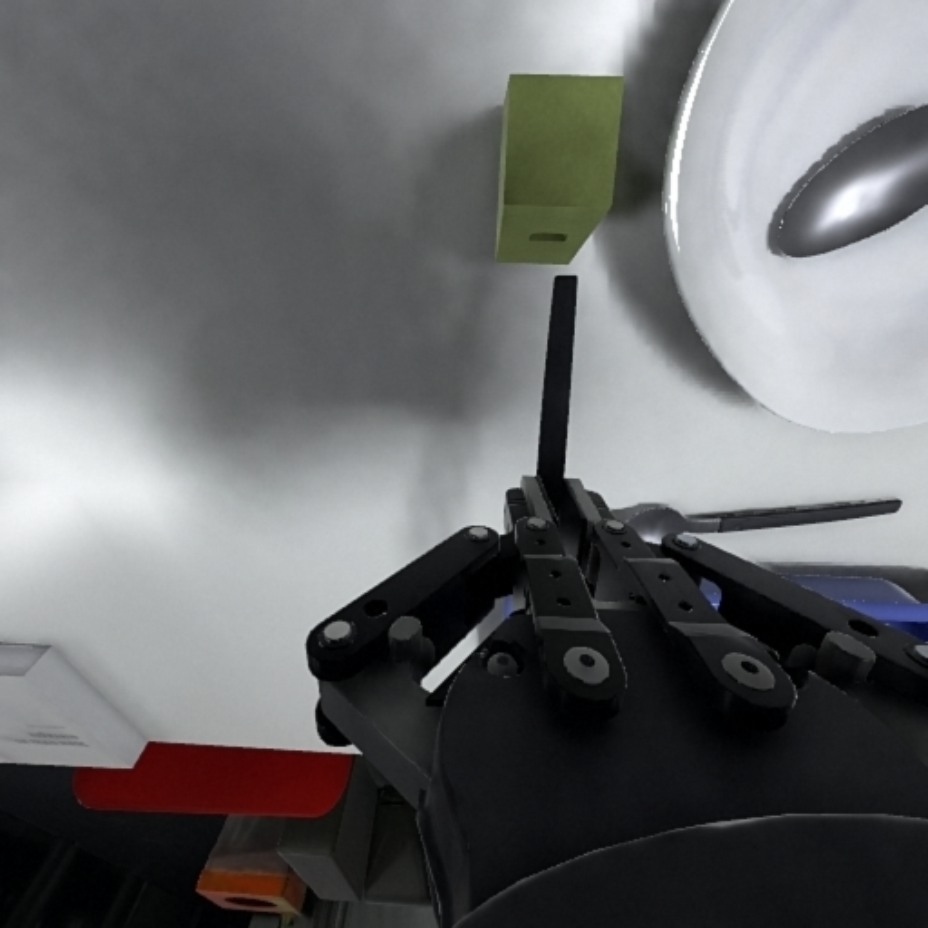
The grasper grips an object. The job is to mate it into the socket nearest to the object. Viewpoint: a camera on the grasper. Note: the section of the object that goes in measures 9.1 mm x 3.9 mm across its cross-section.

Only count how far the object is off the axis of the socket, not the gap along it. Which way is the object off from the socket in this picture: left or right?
right

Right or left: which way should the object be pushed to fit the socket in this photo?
It should be pushed to the left.

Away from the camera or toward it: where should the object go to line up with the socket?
Toward it

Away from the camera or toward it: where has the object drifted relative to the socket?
Away from it
